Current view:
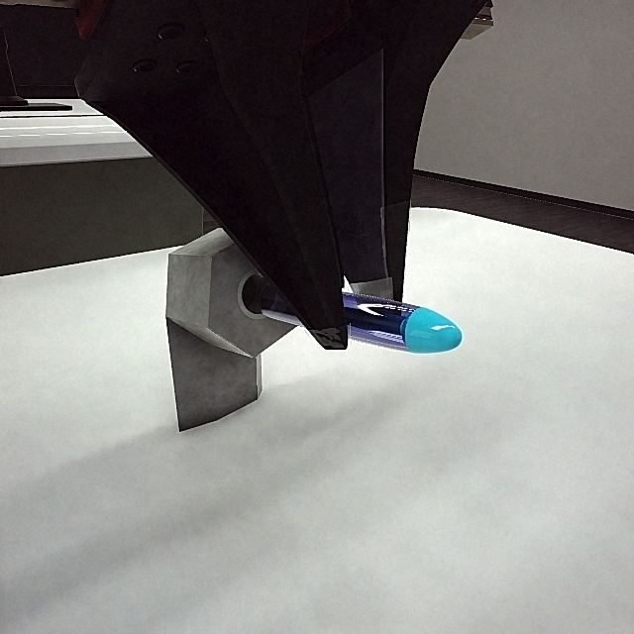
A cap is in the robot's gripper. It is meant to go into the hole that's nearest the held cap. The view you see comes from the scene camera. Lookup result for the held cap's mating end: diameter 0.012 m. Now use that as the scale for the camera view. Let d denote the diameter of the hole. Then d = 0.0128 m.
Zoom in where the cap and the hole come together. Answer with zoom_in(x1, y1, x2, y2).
zoom_in(230, 190, 410, 370)
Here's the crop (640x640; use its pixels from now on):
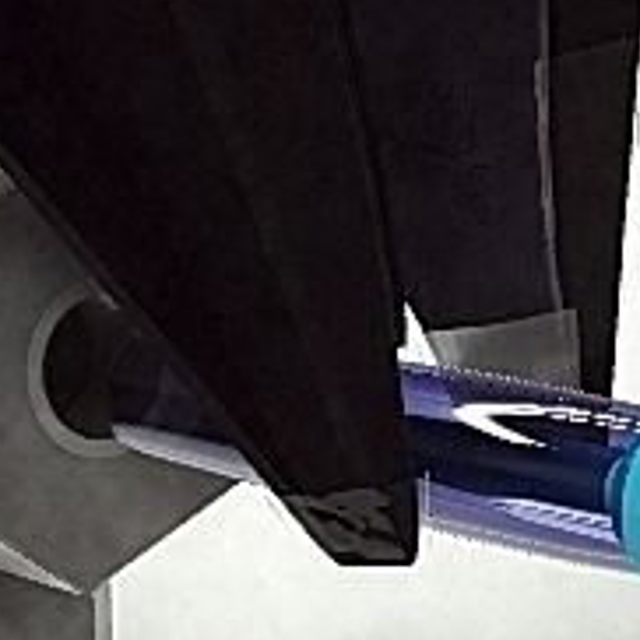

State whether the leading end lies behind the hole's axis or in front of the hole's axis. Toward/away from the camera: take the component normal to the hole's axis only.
behind

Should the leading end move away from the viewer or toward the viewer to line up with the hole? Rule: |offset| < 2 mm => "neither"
toward

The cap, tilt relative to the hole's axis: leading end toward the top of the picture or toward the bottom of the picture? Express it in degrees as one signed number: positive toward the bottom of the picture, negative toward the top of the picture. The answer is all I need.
-1.8

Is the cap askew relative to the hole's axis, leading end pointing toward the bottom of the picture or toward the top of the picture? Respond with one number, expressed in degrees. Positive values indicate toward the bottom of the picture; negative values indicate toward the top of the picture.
-1.8

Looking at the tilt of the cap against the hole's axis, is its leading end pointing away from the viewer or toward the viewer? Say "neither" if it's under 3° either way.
neither
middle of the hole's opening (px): (104, 367)
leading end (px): (159, 388)
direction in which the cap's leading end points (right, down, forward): [-0.65, -0.15, 0.75]
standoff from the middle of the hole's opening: 3.3 mm
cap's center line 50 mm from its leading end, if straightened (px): (612, 459)
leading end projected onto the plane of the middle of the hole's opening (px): (136, 385)
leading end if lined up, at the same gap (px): (127, 370)
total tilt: 2.3°
